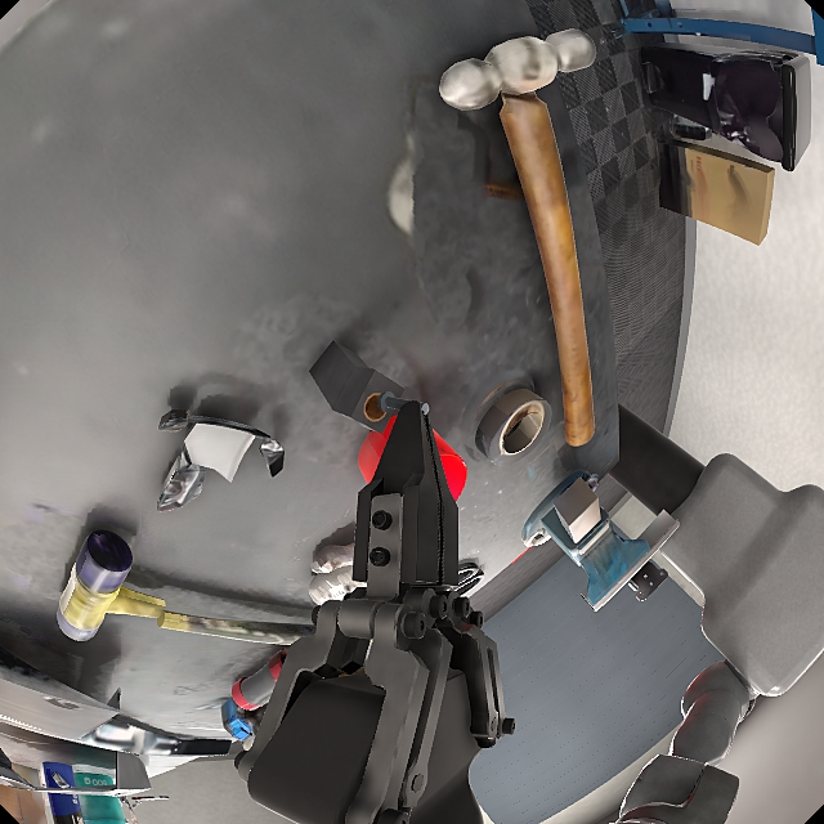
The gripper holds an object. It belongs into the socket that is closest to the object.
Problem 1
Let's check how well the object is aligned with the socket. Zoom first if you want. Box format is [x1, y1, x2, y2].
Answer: [330, 340, 460, 470]
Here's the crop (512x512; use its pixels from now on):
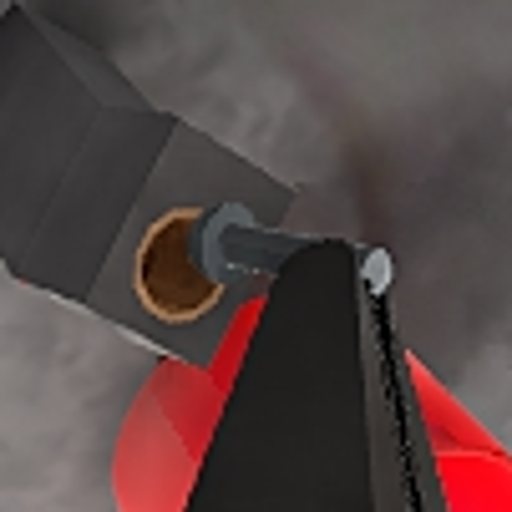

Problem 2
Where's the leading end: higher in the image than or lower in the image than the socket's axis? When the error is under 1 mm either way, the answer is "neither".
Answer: higher

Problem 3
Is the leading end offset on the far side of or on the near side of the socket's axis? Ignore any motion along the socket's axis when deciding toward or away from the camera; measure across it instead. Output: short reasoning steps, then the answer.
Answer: Leading end at [203, 238], socket at [182, 265]
Gap along the axis ≈ 8.5 mm
Pushed straight in, it lands at [161, 227]
Its miss has a component of 31.1 px to the near side
Scale that way ≈ 8.73 px/mm
Offset = 31.1 / 8.73 = 3.6 mm
So: near side

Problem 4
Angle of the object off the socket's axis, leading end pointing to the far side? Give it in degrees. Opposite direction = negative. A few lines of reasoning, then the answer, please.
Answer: If it were straight, the object would be seen about 30° from end-on
It's seen about 41° from end-on
Its tail end leans 41 - 30 = 11° to the far side, so its leading end points to the near side
So: -11

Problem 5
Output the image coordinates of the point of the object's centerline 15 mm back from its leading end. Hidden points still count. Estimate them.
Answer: [314, 260]
